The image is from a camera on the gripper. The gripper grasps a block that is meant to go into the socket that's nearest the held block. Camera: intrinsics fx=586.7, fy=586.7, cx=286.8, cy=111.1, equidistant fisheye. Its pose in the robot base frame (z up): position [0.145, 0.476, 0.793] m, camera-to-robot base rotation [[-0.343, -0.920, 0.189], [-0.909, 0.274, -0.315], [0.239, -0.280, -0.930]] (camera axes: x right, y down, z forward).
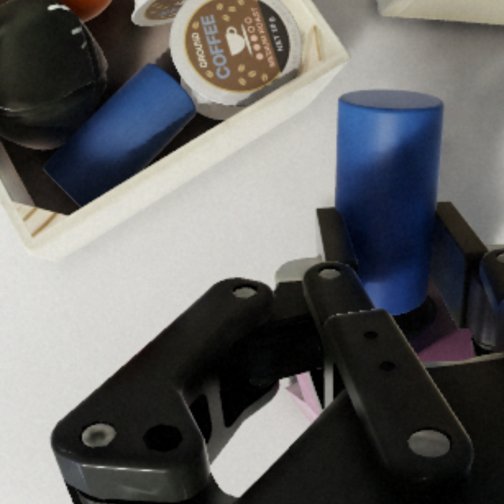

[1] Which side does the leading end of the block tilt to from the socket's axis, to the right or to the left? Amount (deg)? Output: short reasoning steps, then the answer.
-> Leading end at (379, 291)
50 mm back along its center line: (389, 133)
If it were straight, that would be at (342, 138)
The difference has a component of 46.5 px to the right
At about 3.59 px/mm, that's 46.5 / 3.59 = 13.0 mm
Its rear end leans asin(13.0 / 50) = 15° that way, so its leading end points to the left
So: left, 15°
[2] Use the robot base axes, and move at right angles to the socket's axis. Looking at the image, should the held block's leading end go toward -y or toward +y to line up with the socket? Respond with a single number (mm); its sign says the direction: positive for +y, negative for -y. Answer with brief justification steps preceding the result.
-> Move to the right ≈ -0.3 mm, along [-0.13, -0.92, 0.37]
Move away from the viewer ≈ -1.9 mm, along [0.35, -0.39, -0.85]
y: -0.3 × -0.92 + -1.9 × -0.39 = 1.0 mm
So: +1.0
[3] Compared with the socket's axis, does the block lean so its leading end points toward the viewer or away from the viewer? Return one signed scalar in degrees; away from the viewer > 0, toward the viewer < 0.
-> +1
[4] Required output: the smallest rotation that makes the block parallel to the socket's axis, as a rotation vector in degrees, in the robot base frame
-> [-5, 7, 12]
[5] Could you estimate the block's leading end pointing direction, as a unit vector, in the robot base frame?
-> [-0.85, 0.20, -0.48]
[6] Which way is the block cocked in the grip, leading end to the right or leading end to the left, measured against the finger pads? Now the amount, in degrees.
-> left, 2°
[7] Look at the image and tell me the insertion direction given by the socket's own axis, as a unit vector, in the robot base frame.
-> [-0.93, -0.03, -0.38]
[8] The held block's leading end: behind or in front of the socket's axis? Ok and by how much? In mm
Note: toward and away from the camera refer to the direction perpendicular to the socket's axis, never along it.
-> behind, 1.9 mm
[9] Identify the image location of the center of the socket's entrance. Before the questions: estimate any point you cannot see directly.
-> (383, 317)
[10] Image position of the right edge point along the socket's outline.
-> (431, 305)
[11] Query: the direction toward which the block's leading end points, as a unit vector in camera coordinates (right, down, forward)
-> [-0.01, 0.98, 0.22]
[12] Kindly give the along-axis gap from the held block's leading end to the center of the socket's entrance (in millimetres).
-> 8.3 mm
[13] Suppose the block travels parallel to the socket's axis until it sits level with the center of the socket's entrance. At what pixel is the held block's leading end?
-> (384, 313)
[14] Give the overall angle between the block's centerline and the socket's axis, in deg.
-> 15°
